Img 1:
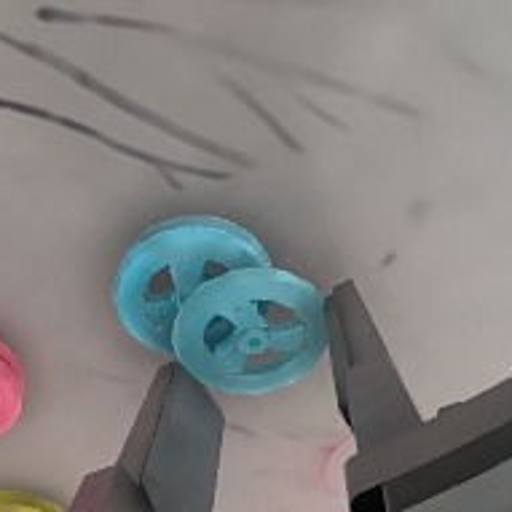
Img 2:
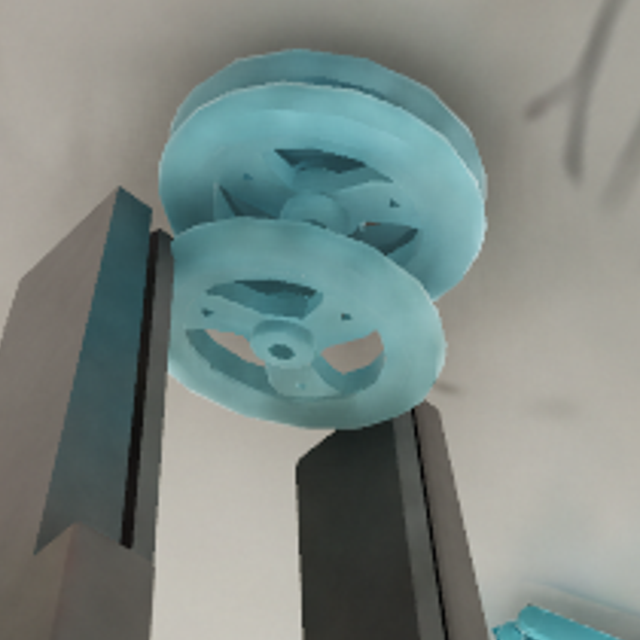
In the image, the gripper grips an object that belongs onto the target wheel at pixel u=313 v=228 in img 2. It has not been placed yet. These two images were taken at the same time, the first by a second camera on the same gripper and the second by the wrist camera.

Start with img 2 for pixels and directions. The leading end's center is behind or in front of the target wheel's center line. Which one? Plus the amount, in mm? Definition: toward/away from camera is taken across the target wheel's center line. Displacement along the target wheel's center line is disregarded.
behind, 12 mm
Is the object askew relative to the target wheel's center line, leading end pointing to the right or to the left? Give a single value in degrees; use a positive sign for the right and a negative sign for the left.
0
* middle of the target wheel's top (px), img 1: x=194, y=303
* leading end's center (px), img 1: x=251, y=326
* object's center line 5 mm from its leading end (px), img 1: x=254, y=342
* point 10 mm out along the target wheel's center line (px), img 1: x=197, y=337
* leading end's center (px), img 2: x=291, y=309
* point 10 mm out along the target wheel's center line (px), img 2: x=292, y=319
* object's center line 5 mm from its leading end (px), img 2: x=281, y=351
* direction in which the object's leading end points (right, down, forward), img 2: [0.20, -0.69, 0.70]
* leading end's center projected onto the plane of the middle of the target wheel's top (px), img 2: x=292, y=303
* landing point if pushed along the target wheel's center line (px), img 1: x=251, y=323
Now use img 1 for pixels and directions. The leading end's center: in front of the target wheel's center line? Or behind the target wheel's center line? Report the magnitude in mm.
behind, 7 mm
